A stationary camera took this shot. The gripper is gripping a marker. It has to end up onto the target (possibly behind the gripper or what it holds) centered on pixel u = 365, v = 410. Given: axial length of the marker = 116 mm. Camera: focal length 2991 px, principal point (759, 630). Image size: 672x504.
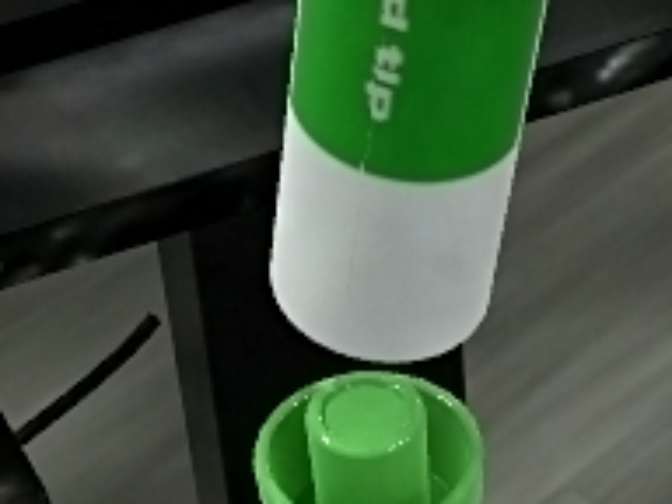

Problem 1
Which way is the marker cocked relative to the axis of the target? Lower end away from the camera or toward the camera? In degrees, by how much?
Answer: 1° away
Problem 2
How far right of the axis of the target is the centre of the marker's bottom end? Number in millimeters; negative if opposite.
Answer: +1.8
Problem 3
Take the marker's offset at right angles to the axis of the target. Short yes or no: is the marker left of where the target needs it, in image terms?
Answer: No
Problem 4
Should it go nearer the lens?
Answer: Yes
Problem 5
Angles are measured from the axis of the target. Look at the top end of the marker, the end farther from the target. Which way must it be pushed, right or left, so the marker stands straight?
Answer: Left
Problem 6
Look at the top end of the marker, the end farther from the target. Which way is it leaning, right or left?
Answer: Right
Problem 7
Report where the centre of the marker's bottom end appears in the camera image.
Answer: (379, 288)
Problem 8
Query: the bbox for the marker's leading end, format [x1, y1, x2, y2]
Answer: [269, 212, 487, 367]
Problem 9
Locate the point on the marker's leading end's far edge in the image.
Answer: (373, 212)
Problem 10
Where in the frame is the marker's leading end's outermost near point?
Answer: (385, 367)
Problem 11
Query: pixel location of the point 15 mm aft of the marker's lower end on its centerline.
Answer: (401, 144)
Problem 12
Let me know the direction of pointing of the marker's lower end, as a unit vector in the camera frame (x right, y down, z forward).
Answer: [-0.20, 0.63, 0.75]
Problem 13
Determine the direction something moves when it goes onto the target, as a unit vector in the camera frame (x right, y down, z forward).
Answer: [-0.05, 0.64, 0.77]
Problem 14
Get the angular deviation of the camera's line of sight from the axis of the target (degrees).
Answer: 44
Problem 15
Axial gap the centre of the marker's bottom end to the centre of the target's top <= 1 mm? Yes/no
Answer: No
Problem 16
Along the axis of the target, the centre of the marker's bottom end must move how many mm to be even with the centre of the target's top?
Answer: 12.5 mm
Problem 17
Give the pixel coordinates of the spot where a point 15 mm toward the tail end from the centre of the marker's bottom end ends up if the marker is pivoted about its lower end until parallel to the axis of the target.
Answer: (368, 140)
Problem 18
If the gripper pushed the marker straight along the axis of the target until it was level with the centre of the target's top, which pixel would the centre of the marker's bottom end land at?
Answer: (387, 401)
